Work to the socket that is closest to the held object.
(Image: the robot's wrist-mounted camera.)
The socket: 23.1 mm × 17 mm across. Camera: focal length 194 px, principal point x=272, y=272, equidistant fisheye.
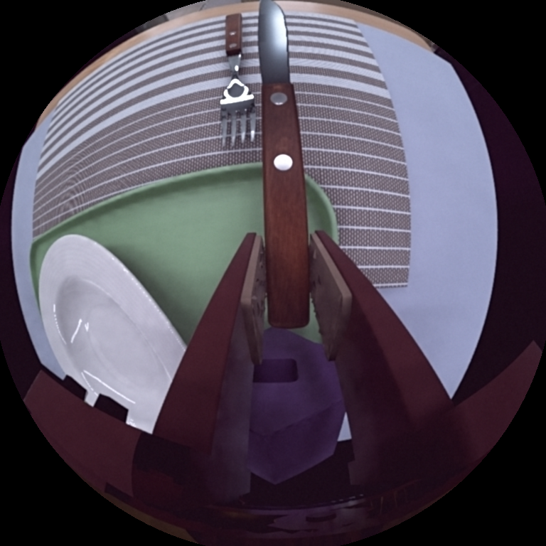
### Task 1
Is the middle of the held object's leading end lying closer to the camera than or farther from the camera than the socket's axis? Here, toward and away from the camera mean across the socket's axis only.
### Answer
farther
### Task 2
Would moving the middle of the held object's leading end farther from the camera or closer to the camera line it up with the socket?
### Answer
closer
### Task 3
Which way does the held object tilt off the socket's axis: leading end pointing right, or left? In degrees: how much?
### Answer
left, 1.3 deg
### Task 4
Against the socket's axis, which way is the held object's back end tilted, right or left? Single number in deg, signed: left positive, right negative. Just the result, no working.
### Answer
-1.3
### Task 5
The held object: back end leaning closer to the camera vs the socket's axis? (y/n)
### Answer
yes
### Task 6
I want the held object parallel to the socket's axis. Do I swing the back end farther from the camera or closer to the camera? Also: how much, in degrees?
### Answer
farther, 4.5 deg
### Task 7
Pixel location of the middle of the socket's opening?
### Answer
x=271, y=370
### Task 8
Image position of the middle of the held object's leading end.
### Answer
x=288, y=324
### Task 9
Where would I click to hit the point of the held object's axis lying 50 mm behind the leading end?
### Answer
x=284, y=199
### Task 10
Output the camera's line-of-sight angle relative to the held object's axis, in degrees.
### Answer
59.3 deg
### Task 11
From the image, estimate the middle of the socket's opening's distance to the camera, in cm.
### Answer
8.8 cm
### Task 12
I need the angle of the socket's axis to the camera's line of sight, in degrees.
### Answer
50.7 deg
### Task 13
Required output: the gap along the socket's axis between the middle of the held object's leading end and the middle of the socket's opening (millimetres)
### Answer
19.3 mm
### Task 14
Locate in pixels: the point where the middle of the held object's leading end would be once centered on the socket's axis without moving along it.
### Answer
x=267, y=332
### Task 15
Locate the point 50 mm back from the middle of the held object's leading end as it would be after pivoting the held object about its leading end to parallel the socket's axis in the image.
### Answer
x=281, y=201
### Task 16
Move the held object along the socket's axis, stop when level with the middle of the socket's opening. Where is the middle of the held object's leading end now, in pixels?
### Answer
x=290, y=360
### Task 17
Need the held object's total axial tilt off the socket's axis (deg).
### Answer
4.7 deg
